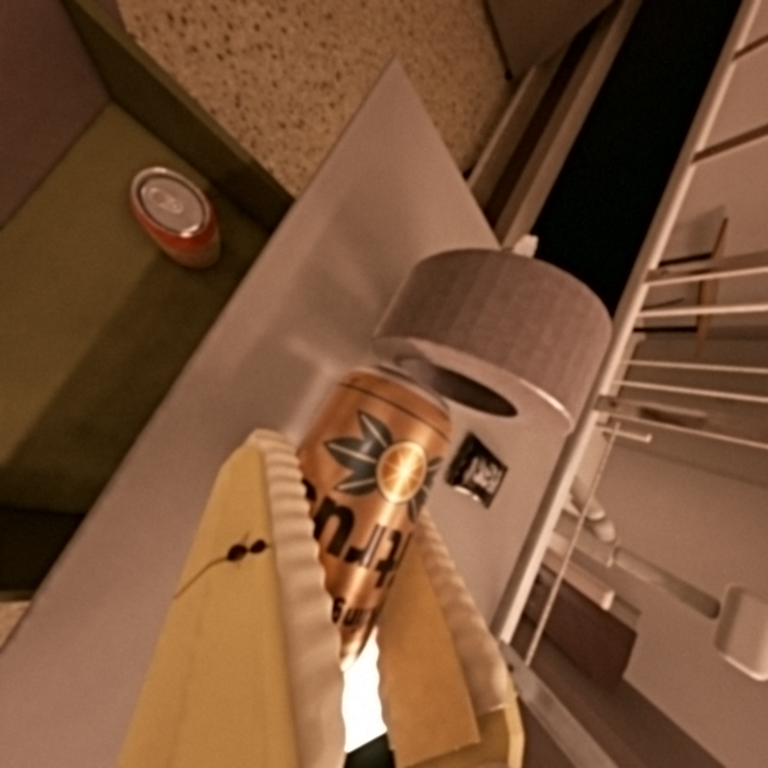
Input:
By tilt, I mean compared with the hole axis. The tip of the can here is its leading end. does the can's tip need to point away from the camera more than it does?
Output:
no

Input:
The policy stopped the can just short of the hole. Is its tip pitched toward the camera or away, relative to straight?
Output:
Its tip is pitched away from the camera.

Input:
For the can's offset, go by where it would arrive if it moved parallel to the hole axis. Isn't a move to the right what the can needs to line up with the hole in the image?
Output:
Yes

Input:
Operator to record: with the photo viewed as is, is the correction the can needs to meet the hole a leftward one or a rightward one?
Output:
Rightward

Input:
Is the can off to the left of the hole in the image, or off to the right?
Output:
It's off to the left.

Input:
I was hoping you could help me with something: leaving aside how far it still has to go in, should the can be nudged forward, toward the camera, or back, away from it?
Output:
back

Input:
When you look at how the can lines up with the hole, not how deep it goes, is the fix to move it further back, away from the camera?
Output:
Yes

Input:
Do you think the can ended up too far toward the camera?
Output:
Yes
